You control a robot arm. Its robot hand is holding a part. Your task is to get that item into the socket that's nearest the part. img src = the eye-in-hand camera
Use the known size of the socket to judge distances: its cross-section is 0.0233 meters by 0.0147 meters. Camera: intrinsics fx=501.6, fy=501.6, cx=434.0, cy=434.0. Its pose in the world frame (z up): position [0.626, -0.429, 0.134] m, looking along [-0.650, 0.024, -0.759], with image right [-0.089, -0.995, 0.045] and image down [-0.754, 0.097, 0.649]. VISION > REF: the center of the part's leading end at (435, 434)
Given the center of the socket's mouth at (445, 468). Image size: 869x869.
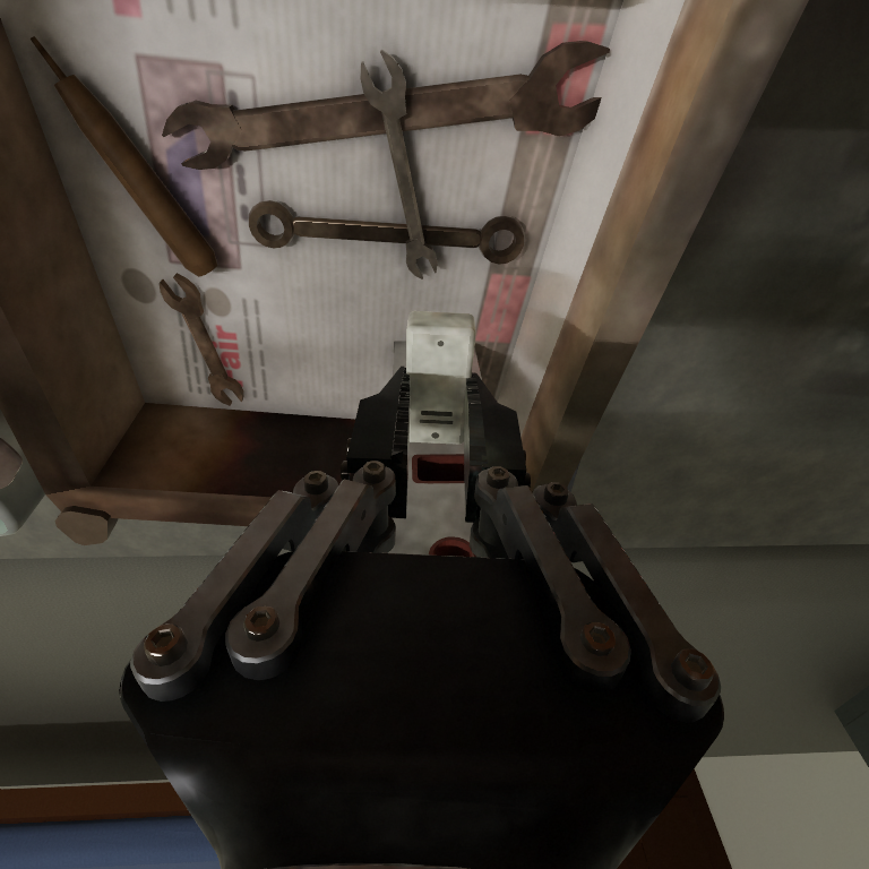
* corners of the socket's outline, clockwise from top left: (417, 456), (470, 456), (474, 480), (417, 481)
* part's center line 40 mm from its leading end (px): (440, 341)
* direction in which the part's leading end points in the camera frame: [-0.04, 0.77, 0.64]
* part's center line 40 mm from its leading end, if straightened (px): (439, 341)
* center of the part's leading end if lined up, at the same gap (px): (448, 424)
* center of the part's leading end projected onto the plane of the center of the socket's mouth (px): (433, 477)
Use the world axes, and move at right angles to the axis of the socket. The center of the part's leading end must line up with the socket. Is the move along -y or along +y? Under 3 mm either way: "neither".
-y
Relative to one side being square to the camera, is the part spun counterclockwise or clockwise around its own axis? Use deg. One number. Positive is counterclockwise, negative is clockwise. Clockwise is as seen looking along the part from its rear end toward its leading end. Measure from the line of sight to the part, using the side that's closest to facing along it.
1
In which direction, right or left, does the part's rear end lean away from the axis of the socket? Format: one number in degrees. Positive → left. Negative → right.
0
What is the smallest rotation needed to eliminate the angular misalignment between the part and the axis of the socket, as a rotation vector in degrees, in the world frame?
[0, -1, 0]
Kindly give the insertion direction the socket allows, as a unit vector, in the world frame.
[-0.99, 0.13, 0.00]
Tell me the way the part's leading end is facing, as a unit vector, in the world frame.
[-0.99, 0.13, 0.01]
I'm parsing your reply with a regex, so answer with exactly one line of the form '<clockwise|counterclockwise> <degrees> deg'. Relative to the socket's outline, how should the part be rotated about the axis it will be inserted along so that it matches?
counterclockwise 4 deg
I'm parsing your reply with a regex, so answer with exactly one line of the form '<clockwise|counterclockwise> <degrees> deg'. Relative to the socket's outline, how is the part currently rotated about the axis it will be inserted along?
clockwise 4 deg
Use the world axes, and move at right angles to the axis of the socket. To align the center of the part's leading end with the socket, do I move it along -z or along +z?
-z
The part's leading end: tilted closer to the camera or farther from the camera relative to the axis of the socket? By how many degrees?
closer, 1°
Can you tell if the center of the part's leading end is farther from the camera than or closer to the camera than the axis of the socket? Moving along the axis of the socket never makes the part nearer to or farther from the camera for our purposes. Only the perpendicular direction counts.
closer
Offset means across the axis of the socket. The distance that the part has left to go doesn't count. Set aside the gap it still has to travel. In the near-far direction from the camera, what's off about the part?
It's too near the camera.
